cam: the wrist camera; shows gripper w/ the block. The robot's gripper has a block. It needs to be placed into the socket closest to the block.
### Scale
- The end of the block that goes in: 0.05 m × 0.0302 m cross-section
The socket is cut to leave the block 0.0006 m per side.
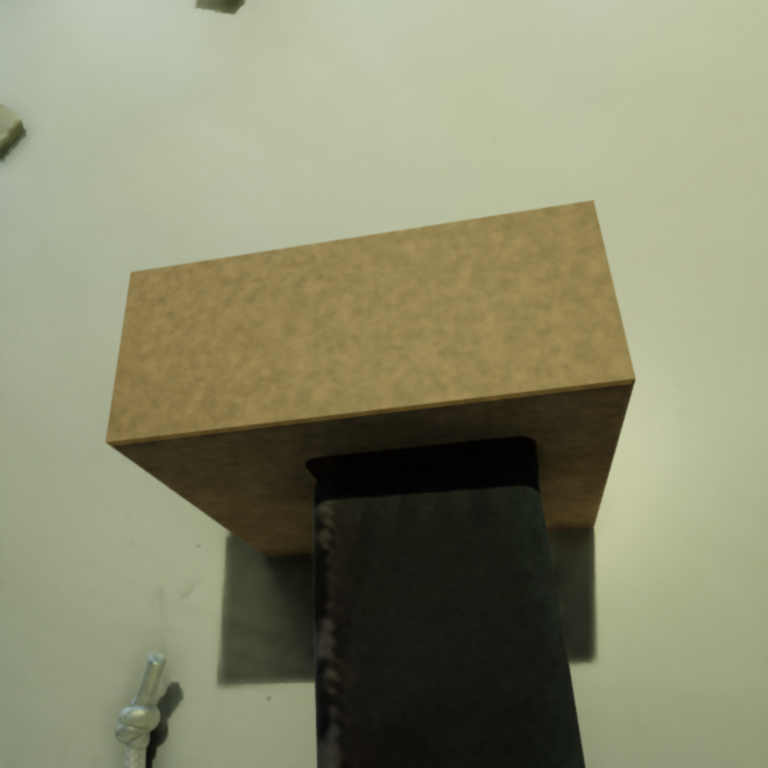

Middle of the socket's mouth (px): (426,471)
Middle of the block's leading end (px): (426,477)
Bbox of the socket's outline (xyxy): [300, 432, 539, 503]
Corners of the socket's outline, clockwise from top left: (300,459), (539,432), (538,482), (335,503)
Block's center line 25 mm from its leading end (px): (436,586)
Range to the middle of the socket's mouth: 16.5 cm
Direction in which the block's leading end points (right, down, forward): [-0.06, -0.89, 0.45]
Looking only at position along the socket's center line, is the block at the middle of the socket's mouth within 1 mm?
Yes
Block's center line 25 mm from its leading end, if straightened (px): (434,585)
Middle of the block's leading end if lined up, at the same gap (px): (426,471)
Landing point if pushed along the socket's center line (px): (426,477)
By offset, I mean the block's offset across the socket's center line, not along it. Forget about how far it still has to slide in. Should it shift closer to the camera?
Yes
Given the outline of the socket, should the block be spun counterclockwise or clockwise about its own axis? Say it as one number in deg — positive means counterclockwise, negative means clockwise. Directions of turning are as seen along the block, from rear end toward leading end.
1
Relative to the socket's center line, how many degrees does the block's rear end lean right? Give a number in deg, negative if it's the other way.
1
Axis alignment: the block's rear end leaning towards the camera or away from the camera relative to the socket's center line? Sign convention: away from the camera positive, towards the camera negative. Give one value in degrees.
1
